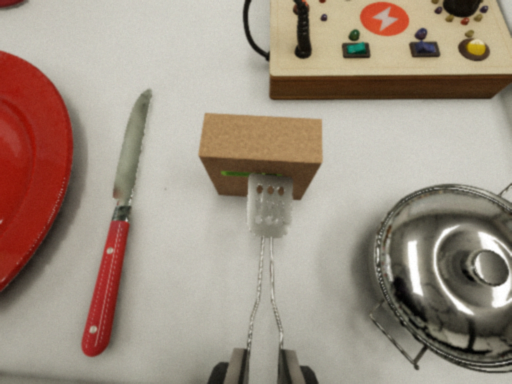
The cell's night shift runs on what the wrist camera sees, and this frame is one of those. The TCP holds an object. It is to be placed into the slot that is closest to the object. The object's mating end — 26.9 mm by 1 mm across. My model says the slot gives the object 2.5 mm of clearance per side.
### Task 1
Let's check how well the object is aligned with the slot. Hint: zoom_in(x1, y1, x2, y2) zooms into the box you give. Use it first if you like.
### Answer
zoom_in(140, 124, 400, 384)
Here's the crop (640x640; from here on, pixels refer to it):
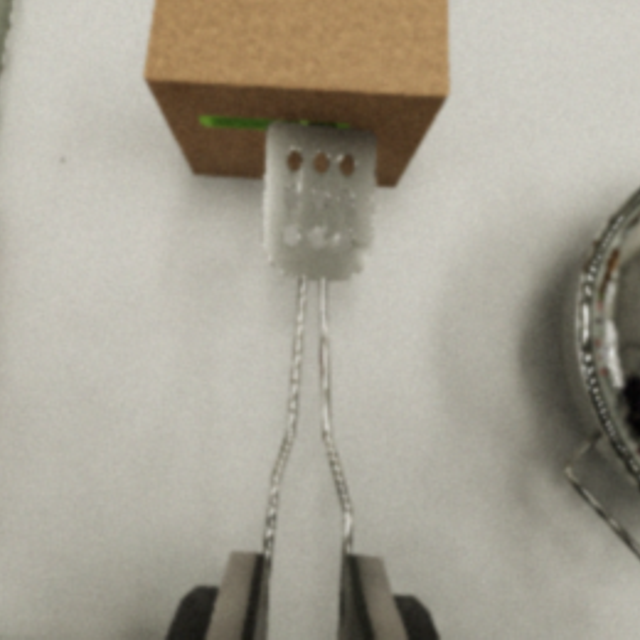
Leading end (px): (322, 125)
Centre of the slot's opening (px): (274, 125)
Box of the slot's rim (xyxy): [208, 116, 340, 133]
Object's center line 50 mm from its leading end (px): (312, 339)
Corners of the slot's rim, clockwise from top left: (208, 116), (340, 124), (338, 133), (211, 125)
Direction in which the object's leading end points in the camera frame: [0.06, -0.94, 0.32]
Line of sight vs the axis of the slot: 68°
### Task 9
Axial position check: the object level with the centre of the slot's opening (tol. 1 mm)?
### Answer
Yes
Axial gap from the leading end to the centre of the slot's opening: 0 mm
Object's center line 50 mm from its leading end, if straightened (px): (311, 339)
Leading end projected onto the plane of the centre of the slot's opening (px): (322, 123)
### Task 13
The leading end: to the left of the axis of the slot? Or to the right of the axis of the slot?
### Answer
Right
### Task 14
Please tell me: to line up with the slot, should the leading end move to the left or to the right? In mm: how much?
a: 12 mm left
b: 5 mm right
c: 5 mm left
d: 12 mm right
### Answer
a
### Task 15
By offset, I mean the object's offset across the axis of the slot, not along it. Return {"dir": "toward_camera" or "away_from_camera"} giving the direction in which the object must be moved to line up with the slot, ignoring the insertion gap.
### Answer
{"dir": "away_from_camera"}
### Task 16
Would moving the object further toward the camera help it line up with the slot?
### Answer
No
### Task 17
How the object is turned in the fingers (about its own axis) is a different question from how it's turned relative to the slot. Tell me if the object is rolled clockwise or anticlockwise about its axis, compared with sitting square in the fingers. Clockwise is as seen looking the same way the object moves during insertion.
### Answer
Clockwise
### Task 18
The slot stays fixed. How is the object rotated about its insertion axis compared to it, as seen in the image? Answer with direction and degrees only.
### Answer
clockwise 8 degrees
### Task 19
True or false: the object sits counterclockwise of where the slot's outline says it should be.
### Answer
False.
